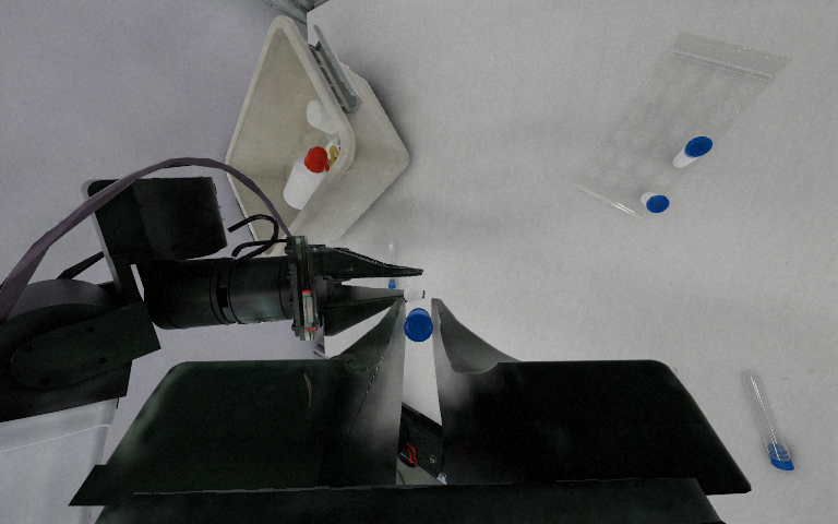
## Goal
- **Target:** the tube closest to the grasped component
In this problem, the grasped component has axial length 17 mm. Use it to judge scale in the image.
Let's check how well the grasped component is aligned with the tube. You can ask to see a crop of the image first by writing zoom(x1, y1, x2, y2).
zoom(340, 240, 450, 350)
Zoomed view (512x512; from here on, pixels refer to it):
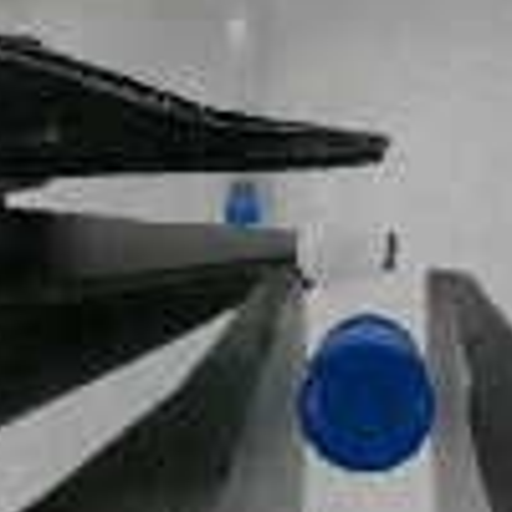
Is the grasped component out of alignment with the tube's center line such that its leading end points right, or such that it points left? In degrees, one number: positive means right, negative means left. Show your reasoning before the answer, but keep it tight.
Leading end at (368, 360)
10 mm back along its center line: (366, 387)
If it were straight, that would be at (366, 387)
The difference has a component of 0.6 px right
At about 10.07 px/mm, that's 0.6 / 10.07 = 0.1 mm
Its tail end leans asin(0.1 / 10) = 1° that way, so its leading end points left
Answer: -1
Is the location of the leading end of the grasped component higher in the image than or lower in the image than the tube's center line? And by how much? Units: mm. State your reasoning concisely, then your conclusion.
Leading end at (368, 360), tube at (341, 251)
Gap along the axis ≈ 33.6 mm
Pushed straight in, it lands at (372, 294)
Its miss has a component of 42.6 px down in the image
Scale that way ≈ 7.36 px/mm
Offset = 42.6 / 7.36 = 5.8 mm
Answer: lower, 5.8 mm
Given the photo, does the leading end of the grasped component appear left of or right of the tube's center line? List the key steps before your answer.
Leading end at (368, 360), tube at (341, 251)
Gap along the axis ≈ 33.6 mm
Pushed straight in, it lands at (372, 294)
Its miss has a component of 30.8 px right
Scale that way ≈ 7.51 px/mm
Offset = 30.8 / 7.51 = 4.1 mm
Answer: right
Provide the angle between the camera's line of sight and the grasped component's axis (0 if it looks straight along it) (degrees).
15°
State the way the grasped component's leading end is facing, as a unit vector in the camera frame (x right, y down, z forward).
[0.01, -0.07, 1.00]
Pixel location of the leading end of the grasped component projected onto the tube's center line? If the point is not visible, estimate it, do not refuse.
(329, 307)
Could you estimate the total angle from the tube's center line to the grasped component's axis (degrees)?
0°
